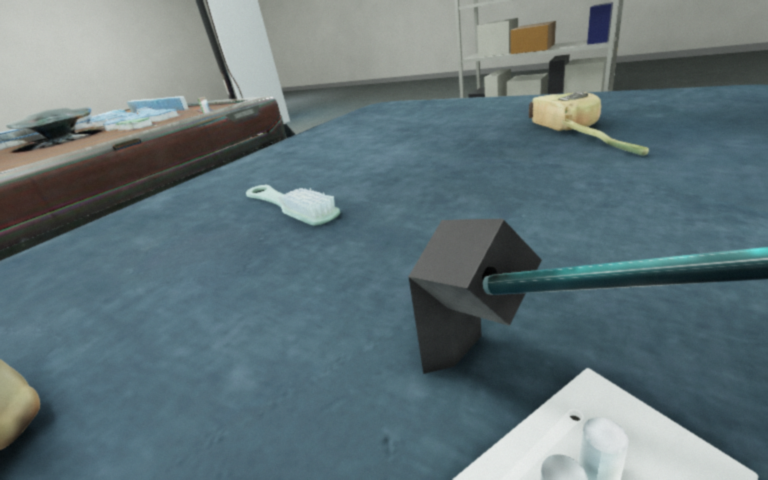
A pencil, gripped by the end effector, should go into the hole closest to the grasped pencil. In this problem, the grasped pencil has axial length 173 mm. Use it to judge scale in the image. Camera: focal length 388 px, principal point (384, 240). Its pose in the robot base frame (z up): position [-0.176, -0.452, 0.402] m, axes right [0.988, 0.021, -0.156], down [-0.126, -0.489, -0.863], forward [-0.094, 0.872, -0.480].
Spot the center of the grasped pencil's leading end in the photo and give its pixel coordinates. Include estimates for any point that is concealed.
(486, 285)
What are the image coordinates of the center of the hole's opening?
(490, 277)
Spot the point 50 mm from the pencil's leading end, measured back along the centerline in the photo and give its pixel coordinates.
(650, 272)
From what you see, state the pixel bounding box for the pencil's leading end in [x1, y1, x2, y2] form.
[481, 276, 492, 294]
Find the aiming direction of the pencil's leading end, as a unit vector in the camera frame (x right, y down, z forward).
[-0.65, 0.15, 0.75]
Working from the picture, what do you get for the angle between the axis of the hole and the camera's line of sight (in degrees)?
46.0°
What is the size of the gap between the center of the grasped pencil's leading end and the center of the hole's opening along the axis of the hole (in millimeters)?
2.3 mm
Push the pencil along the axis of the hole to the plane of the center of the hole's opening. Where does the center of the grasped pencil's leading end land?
(482, 284)
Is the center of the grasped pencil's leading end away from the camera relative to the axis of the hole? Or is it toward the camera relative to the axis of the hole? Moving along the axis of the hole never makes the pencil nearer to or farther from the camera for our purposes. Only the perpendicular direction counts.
Toward
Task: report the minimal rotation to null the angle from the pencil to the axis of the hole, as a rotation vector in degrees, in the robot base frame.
[7, 0, -13]
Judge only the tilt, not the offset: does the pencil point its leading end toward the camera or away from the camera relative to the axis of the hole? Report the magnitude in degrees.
Toward, 8.8°
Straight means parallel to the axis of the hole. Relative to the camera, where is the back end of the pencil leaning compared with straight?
Away from the camera
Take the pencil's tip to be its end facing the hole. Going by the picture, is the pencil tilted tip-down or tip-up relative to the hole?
tip-down
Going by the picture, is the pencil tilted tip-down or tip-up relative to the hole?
tip-down
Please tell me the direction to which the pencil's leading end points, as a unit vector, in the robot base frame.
[-0.73, 0.56, -0.39]
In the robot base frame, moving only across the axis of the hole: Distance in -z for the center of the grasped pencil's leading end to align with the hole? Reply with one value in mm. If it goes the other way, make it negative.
-0.6
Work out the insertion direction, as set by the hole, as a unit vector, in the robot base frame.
[-0.57, 0.76, -0.31]
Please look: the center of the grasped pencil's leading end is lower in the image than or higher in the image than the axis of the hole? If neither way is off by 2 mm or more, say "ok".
Lower
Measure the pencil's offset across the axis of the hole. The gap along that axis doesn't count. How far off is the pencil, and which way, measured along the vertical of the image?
3.1 mm toward the bottom
